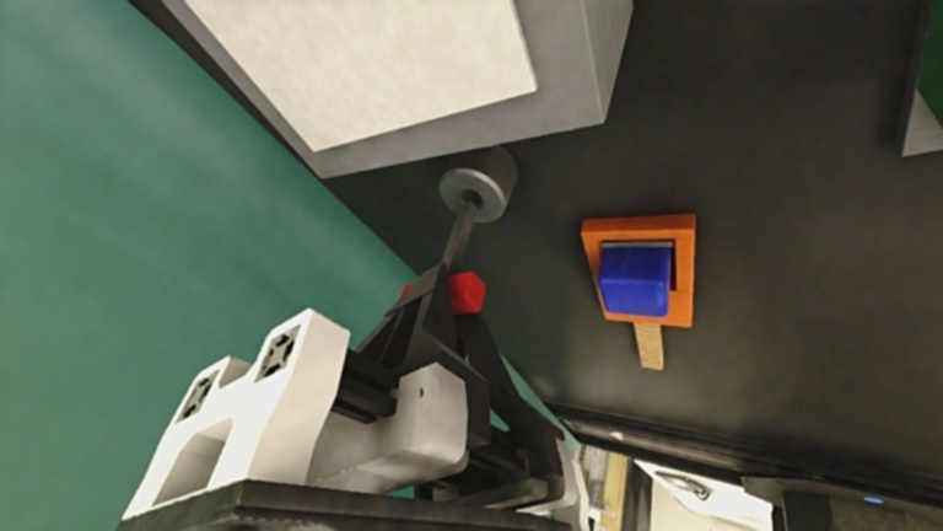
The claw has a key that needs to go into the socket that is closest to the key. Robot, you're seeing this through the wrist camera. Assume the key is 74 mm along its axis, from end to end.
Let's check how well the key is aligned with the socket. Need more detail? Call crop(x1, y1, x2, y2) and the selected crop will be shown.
crop(410, 140, 540, 270)
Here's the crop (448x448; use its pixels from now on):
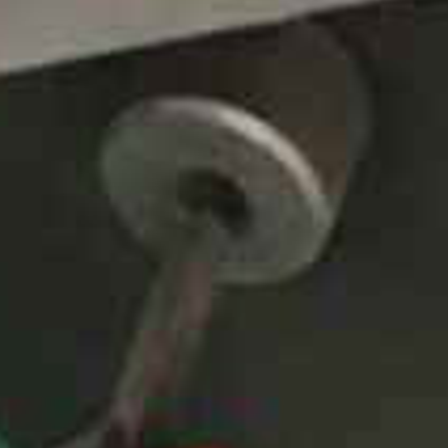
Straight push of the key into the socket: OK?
Not yet. Swing the key's back end 6 degrees to the left and 5 degrees further from the camera, pivoting on its leading end. Then slide it straight in.
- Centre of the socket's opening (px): (207, 204)
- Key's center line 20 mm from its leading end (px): (178, 309)
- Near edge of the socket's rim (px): (221, 176)
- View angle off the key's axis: 46 degrees
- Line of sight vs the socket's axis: 49 degrees
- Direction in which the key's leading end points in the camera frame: [0.22, -0.79, 0.57]
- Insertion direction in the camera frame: [0.34, -0.78, 0.52]
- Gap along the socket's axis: 4.6 mm
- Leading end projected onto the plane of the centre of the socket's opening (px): (214, 209)
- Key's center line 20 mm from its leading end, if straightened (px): (164, 309)
